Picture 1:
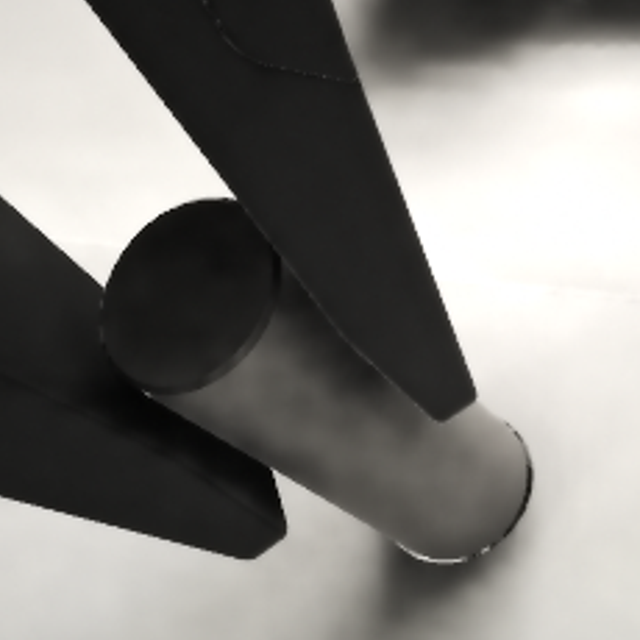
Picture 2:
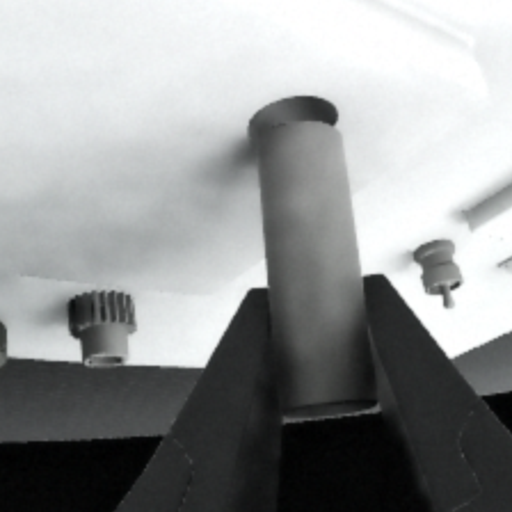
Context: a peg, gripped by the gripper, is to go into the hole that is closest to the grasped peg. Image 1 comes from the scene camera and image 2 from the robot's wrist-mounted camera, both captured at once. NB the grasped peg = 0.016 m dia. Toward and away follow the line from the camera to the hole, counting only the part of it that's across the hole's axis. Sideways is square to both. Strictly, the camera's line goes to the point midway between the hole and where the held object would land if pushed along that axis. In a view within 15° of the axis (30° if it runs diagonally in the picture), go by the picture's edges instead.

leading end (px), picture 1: (455, 484)
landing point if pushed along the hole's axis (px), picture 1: (465, 495)
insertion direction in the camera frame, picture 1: [0.35, 0.40, 0.84]
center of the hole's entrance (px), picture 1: (454, 485)
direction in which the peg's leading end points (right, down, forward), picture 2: [-0.11, -0.89, 0.44]
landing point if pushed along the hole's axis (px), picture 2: (296, 128)
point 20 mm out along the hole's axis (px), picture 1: (379, 403)
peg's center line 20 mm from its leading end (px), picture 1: (365, 420)
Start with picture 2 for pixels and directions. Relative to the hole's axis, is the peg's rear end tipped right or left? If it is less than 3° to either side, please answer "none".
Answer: left
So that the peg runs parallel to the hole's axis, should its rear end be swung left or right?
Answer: right
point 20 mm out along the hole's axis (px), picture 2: (314, 220)
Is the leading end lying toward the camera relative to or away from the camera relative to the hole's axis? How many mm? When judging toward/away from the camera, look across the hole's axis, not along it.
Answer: 1.7 mm away
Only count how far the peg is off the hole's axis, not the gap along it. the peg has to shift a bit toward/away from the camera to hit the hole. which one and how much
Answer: toward, 1.7 mm
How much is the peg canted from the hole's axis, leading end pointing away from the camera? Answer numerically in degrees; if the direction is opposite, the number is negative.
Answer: -2.7
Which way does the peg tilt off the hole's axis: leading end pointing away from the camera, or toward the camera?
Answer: toward
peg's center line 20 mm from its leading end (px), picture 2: (310, 242)
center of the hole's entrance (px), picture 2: (293, 123)
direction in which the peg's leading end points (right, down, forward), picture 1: [0.41, 0.31, 0.86]
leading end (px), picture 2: (299, 141)
